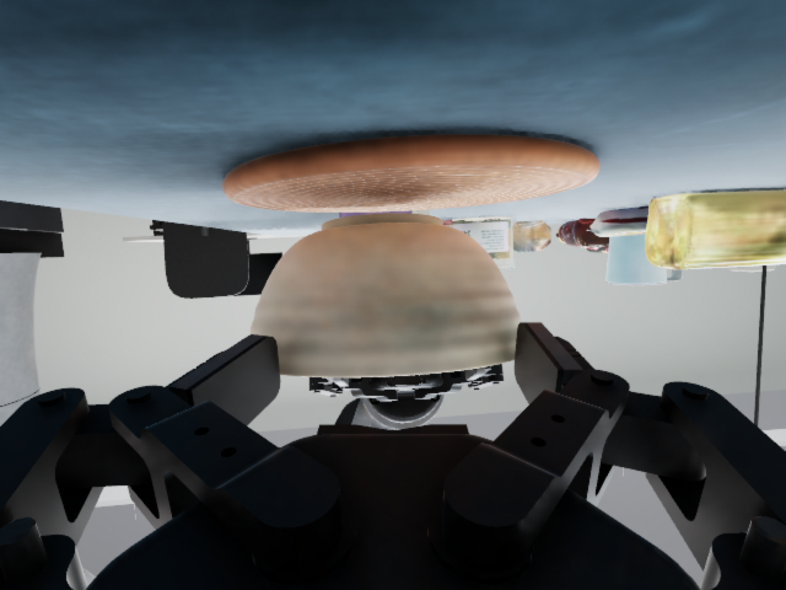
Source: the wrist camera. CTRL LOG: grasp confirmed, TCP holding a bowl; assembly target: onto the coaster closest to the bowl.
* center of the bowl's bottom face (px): (382, 224)
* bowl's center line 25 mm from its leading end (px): (384, 280)
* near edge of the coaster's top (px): (415, 165)
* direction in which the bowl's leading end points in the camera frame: [-0.05, -1.00, 0.00]
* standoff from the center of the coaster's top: 11.6 mm
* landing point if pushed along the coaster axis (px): (380, 197)

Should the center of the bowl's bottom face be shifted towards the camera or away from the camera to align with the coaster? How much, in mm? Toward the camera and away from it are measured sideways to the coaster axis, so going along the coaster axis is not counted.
Hard to tell from this view: somewhere between 1.0 mm away and 21.0 mm away. I'd look again from closer, or from another side.

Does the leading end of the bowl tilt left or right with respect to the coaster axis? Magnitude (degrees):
0°

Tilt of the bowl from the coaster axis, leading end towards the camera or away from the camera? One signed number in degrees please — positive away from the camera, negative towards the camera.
+7

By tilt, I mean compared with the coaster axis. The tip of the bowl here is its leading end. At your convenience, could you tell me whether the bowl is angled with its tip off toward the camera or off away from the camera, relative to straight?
Away
